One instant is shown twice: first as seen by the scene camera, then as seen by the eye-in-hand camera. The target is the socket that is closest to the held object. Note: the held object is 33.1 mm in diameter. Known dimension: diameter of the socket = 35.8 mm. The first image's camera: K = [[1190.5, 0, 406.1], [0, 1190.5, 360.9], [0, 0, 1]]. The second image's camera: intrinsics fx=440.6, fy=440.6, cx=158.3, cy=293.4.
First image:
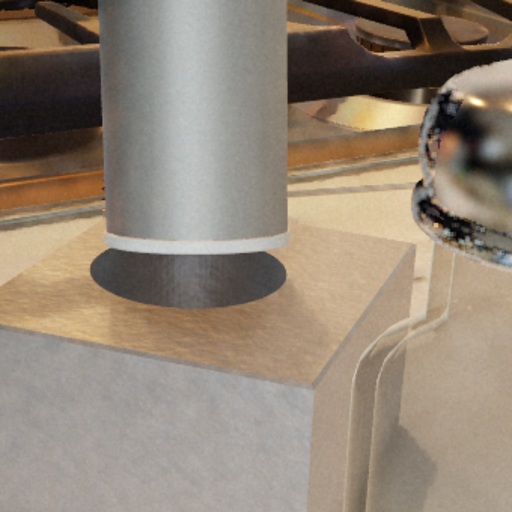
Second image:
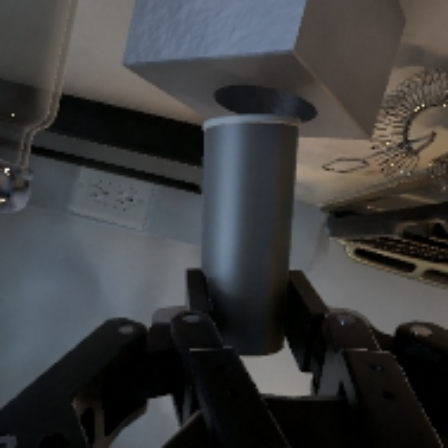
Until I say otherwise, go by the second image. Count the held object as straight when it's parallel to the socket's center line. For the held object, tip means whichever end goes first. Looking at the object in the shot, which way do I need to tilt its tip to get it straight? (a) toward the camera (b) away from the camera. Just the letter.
b
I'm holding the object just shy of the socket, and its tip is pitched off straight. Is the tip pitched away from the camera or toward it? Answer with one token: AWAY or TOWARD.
TOWARD
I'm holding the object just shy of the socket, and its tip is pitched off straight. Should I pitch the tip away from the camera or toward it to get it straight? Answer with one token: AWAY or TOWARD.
AWAY
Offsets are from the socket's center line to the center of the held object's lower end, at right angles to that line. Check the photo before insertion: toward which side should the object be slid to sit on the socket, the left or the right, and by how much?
The right, 3.0 mm
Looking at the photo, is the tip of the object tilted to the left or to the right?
To the left.
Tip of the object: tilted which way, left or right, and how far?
12° to the left
